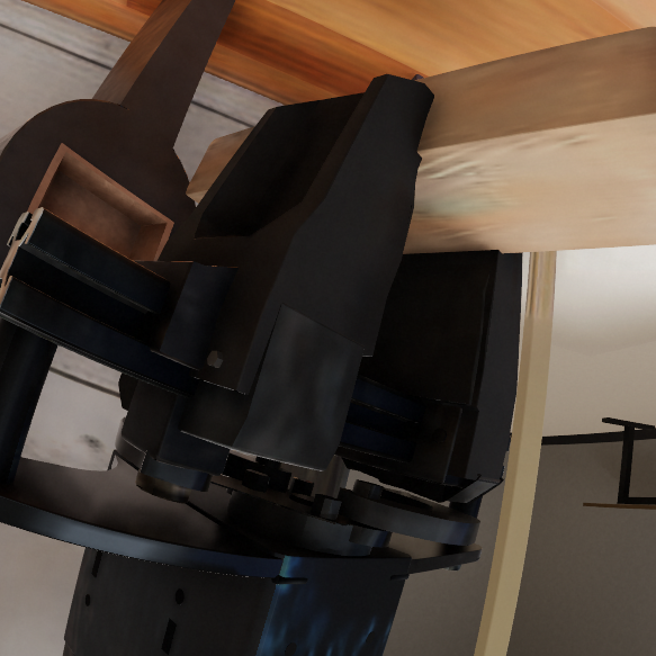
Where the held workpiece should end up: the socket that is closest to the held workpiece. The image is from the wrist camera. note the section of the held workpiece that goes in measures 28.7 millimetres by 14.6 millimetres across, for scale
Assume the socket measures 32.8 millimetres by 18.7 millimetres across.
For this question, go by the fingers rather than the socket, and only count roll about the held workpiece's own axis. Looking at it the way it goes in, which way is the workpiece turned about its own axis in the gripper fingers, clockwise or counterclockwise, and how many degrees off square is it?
2.0° clockwise

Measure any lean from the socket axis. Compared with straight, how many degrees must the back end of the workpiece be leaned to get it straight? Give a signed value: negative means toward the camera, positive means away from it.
+7.5°

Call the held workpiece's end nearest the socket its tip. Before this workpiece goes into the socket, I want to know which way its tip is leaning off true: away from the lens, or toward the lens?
Away from the lens

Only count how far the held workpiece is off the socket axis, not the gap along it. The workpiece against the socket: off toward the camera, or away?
away

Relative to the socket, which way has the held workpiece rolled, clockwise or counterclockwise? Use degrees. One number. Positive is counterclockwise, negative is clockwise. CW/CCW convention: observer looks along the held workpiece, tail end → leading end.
-2.5

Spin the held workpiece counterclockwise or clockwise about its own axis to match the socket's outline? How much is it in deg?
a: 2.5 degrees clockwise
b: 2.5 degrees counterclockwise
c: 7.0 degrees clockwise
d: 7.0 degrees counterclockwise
b

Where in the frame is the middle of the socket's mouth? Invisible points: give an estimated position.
x=103, y=224

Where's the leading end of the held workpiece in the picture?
x=243, y=202

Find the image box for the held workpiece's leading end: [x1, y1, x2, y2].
[182, 139, 296, 261]

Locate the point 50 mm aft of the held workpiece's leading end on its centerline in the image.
x=431, y=173

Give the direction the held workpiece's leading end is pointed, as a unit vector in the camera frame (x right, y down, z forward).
[-0.79, 0.09, 0.61]

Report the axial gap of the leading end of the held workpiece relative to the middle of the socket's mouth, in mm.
24.8 mm

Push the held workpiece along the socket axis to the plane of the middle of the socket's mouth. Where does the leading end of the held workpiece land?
x=178, y=212

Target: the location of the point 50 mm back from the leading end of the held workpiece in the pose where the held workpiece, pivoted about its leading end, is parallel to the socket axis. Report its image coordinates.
x=449, y=173
